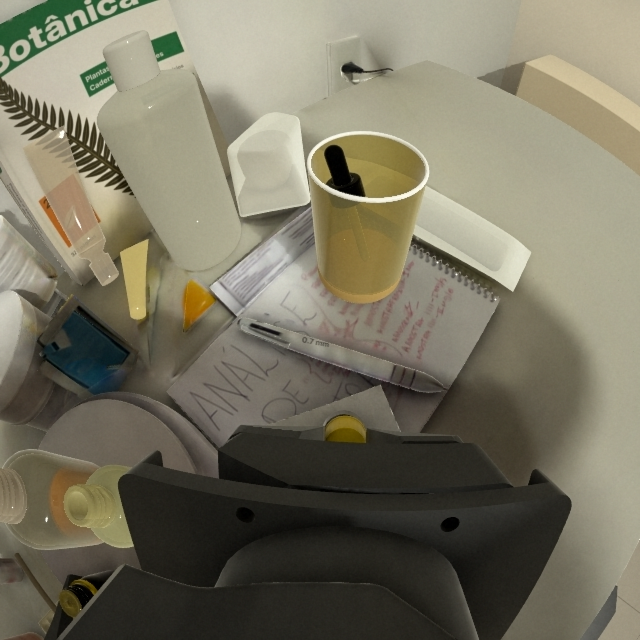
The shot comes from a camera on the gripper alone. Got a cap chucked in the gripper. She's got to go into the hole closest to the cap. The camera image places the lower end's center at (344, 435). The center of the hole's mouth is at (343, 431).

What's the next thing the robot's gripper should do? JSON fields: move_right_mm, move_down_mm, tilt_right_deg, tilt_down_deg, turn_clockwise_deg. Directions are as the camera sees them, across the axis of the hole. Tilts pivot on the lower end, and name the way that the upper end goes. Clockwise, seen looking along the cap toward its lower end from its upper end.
{"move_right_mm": -0.4, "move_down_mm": -3.6, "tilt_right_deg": 2, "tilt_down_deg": -24, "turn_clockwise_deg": 0}
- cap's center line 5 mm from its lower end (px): (344, 438)
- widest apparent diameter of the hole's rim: 43 px
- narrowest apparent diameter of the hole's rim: 42 px
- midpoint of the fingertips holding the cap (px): (344, 439)
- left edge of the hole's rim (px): (322, 431)
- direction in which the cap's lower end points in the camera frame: [0.07, 0.05, 1.00]
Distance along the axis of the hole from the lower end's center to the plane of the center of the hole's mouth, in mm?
Can't tell exactly from nearly end-on: probably 0 to 17 mm. A look from the side would settle it.
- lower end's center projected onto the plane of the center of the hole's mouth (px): (344, 437)
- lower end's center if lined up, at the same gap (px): (344, 429)
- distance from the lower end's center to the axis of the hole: 4 mm
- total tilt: 24 degrees
